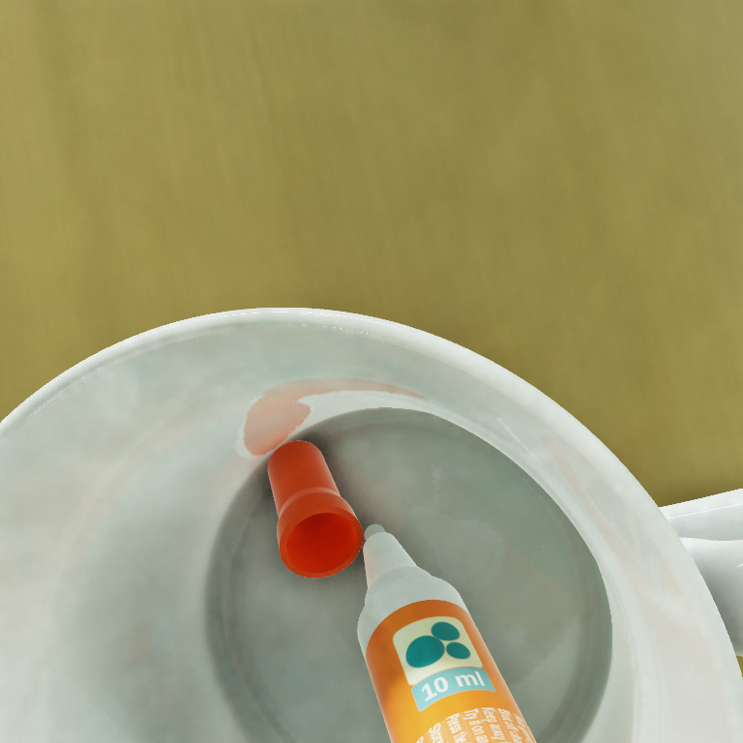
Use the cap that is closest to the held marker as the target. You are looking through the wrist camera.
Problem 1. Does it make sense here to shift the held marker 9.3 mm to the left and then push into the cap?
Not yet. Swing the held marker's tail end 3 deg further from the camera, pivoting on its leading end. Then make that move, and slide it straight in.
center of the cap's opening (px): (321, 543)
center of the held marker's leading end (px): (373, 530)
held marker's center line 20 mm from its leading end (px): (402, 601)
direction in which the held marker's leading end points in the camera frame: [-0.23, -0.37, 0.90]
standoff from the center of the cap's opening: 2.1 mm
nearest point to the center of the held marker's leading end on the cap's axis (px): (324, 550)
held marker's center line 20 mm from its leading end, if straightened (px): (406, 604)
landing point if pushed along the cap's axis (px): (370, 524)
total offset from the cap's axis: 9.3 mm
